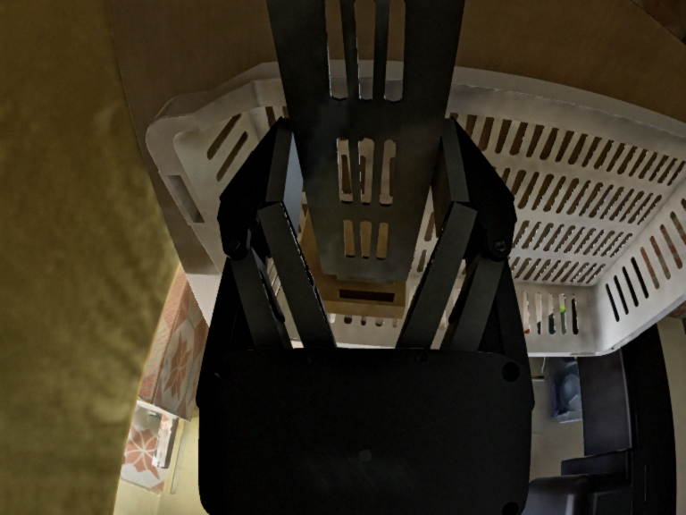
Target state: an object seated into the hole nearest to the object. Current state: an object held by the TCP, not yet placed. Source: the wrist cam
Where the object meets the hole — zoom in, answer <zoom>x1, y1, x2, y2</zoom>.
<zoom>240, 120, 490, 370</zoom>
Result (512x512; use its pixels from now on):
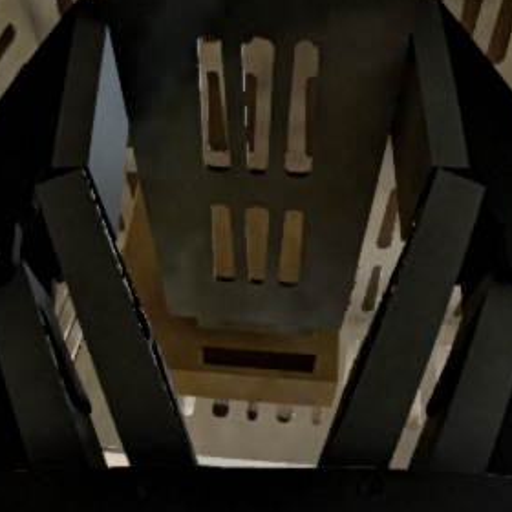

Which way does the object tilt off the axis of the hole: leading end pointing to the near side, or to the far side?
Far side

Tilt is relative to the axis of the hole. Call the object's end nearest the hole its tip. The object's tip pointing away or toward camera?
away

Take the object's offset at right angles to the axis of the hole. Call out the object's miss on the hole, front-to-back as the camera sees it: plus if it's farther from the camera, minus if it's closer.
+5.0 mm

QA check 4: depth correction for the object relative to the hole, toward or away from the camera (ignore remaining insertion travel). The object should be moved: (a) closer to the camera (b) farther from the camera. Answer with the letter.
a

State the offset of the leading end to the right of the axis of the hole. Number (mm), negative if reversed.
-0.4
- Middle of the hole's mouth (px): (258, 359)
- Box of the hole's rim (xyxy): [199, 346, 316, 372]
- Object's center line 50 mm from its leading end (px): (258, 244)
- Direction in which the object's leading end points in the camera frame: [0.05, 0.48, 0.88]
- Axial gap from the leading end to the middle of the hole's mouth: 15.7 mm
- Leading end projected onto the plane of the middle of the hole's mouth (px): (257, 346)
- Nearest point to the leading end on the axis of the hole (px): (258, 337)
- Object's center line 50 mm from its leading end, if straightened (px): (258, 232)
